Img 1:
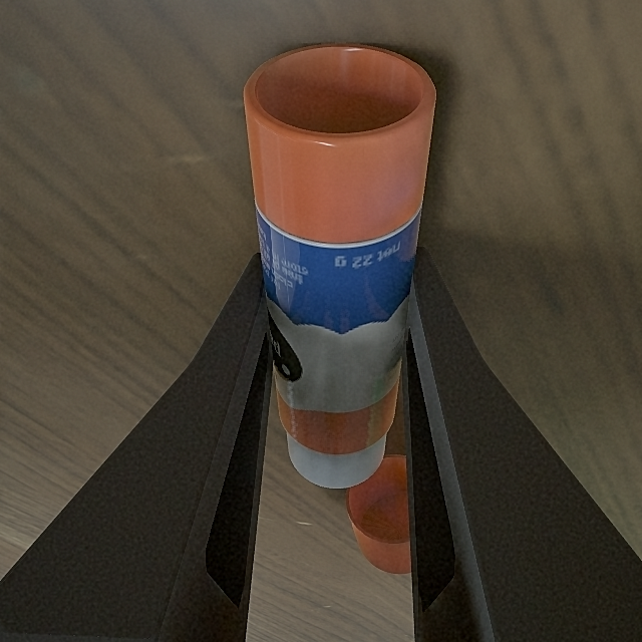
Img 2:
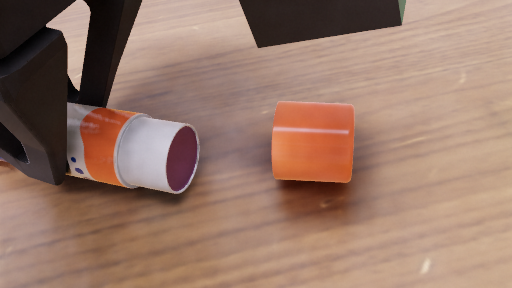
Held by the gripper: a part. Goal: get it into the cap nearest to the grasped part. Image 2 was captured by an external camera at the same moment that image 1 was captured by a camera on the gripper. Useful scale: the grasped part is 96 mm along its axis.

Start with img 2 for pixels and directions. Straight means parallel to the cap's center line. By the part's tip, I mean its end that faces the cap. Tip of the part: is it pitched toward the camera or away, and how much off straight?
Toward, 6.0°

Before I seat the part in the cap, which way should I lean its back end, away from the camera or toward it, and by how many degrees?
Toward the camera, by 6.0 degrees.

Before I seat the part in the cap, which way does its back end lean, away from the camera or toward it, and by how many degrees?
Away from the camera, by 6.0 degrees.

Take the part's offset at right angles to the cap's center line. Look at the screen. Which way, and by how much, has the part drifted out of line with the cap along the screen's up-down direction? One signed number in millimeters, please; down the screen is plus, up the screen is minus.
+8 mm

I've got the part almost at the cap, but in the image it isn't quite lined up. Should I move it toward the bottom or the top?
top

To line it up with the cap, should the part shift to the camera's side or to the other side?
the other side

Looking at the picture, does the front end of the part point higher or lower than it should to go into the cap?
lower

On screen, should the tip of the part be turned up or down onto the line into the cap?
up
